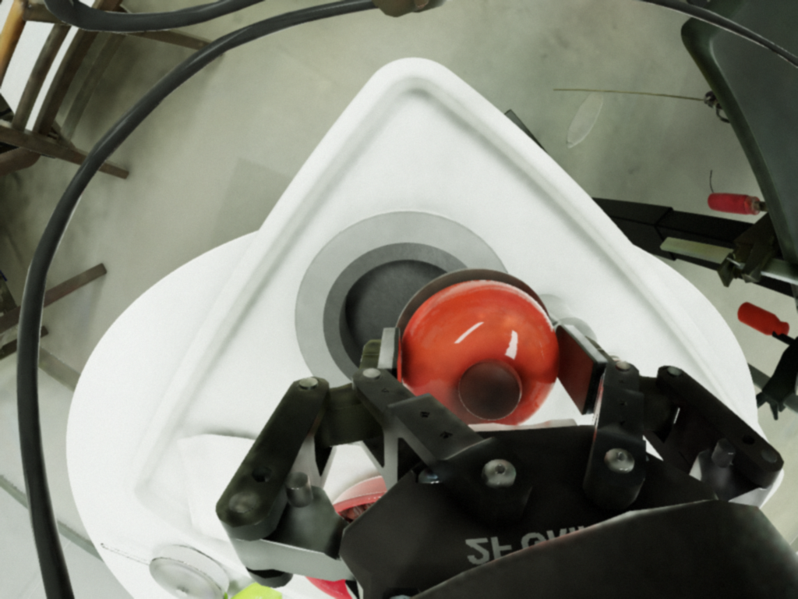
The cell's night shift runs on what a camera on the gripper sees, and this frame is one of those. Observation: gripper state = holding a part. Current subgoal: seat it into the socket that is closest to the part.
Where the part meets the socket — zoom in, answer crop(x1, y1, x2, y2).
crop(210, 140, 660, 590)
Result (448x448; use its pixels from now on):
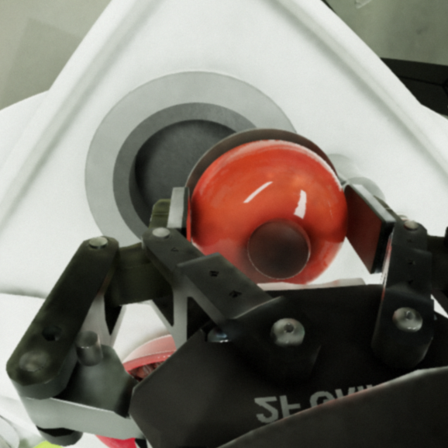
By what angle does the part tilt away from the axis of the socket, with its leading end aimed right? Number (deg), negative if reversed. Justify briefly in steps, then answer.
Leading end at [262, 205]
30 mm back along its center line: [274, 238]
If it were straight, that would be at [276, 236]
The difference has a component of 2.2 px left
At about 2.62 px/mm, that's 2.2 / 2.62 = 0.8 mm
Its tail end leans asin(0.8 / 30) = 2° that way, so its leading end points right
So: 2
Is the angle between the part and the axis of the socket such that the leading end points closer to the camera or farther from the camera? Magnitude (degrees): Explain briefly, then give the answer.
Leading end at [262, 205]
30 mm back along its center line: [274, 238]
If it were straight, that would be at [276, 236]
The difference has a component of 1.4 px farther from the camera
At about 2.28 px/mm, that's 1.4 / 2.28 = 0.6 mm
Its tail end leans asin(0.6 / 30) = 1° that way, so its leading end points closer to the camera
So: 1° closer
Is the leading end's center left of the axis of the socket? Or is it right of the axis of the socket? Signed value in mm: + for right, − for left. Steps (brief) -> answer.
Leading end at [262, 205], socket at [196, 186]
Gap along the axis ≈ 43.4 mm
Pushed straight in, it lands at [248, 175]
Its miss has a component of 53.8 px right
Scale that way ≈ 1.82 px/mm
Offset = 53.8 / 1.82 = 29.6 mm
So: 29.6
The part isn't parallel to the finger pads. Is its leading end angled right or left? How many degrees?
0°
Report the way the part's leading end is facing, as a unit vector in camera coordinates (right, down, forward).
[0.02, -0.30, 0.95]
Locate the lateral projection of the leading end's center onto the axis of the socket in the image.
[198, 219]
